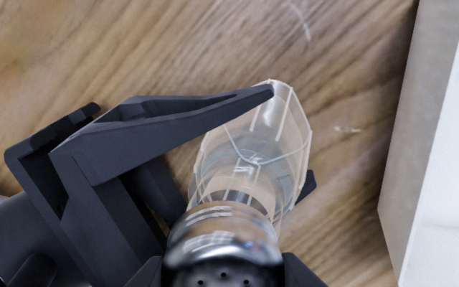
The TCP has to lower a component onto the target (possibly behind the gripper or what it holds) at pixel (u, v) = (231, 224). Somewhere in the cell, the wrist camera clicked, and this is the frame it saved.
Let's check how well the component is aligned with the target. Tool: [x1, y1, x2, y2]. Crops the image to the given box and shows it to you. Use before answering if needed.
[120, 107, 300, 287]
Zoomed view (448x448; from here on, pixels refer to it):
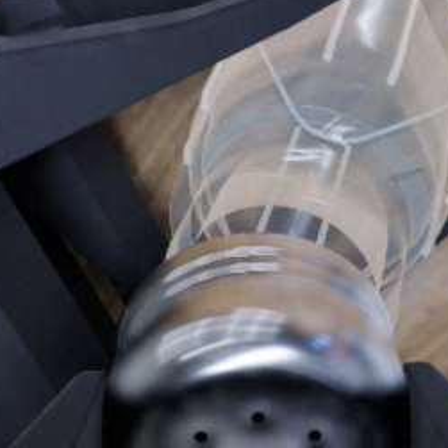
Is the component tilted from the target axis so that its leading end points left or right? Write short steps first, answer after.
Leading end at (256, 350)
10 mm back along its center line: (257, 406)
If it were straight, that would be at (237, 404)
The difference has a component of 19.3 px right
At about 8.95 px/mm, that's 19.3 / 8.95 = 2.2 mm
Its rear end leans asin(2.2 / 10) = 13° that way, so its leading end points left
Final answer: left
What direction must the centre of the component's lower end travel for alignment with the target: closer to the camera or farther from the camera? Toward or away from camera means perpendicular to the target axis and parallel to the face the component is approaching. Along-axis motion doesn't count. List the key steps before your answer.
Leading end at (256, 350), target at (278, 293)
Gap along the axis ≈ 6.8 mm
Pushed straight on, it lands at (267, 317)
Its miss has a component of 27.2 px farther from the camera
Scale that way ≈ 6.53 px/mm
Offset = 27.2 / 6.53 = 4.2 mm
Final answer: closer
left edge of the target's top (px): (165, 253)
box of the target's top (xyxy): [165, 187, 398, 390]
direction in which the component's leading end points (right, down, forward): [-0.03, -0.40, 0.92]
